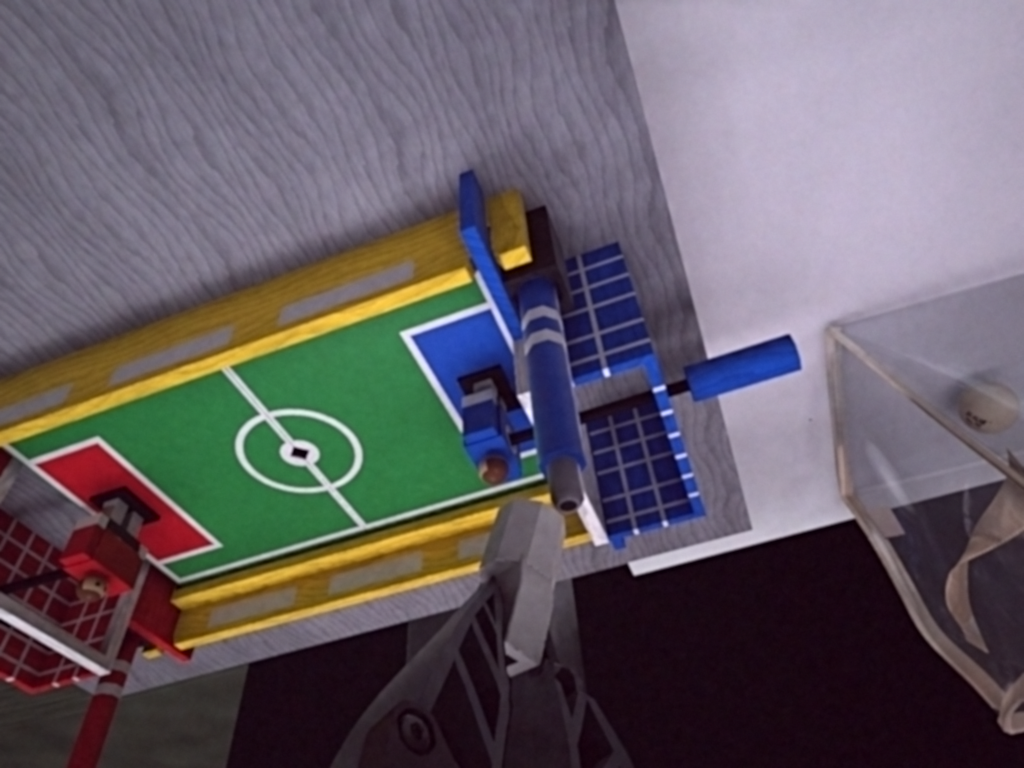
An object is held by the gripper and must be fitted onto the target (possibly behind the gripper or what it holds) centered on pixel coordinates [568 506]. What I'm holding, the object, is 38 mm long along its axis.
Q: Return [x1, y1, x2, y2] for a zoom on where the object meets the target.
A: [440, 460, 630, 650]
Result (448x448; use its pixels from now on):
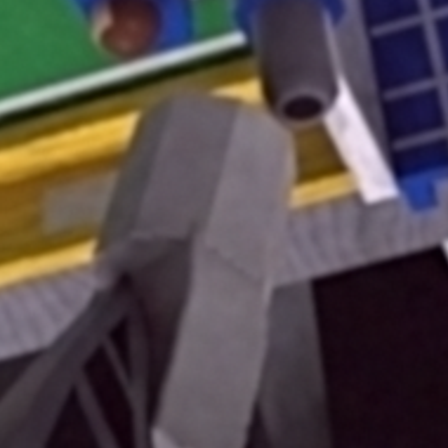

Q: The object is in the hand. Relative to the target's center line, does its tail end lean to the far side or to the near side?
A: Near side

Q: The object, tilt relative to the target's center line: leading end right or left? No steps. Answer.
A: Right

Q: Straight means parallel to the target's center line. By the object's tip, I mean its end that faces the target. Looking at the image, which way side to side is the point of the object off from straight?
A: Right

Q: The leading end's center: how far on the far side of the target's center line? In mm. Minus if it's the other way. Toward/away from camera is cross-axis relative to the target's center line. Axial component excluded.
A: -3.0
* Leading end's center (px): (217, 144)
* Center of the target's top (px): (303, 108)
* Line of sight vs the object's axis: 52°
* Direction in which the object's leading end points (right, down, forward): [0.23, -0.63, 0.74]
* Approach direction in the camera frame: [-0.06, -0.67, 0.74]
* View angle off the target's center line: 52°
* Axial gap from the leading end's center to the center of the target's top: 5.6 mm
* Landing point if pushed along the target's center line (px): (212, 100)
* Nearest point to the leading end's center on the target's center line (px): (309, 151)
